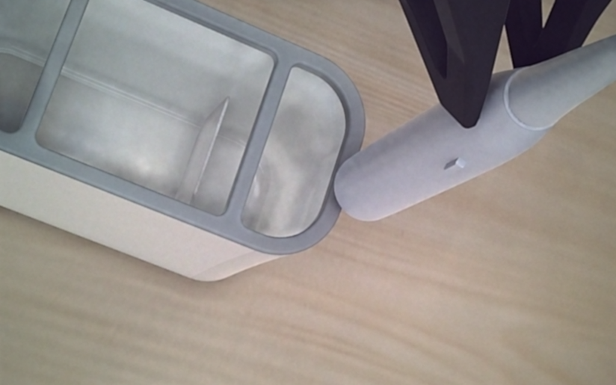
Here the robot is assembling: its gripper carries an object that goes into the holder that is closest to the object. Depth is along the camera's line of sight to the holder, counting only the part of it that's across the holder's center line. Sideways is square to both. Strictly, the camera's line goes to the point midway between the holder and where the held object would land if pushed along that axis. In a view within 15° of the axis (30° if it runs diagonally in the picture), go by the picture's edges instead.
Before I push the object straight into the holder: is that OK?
Not yet. Swing the object's rear end 4.8° away from the camera, pivoting on its leading end. Move the object 21.6 mm up in the image and 12.8 mm towards the camera. Then guide it straight in.
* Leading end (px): (365, 188)
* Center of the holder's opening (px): (302, 155)
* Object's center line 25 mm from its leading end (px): (387, 176)
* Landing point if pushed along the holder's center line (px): (360, 190)
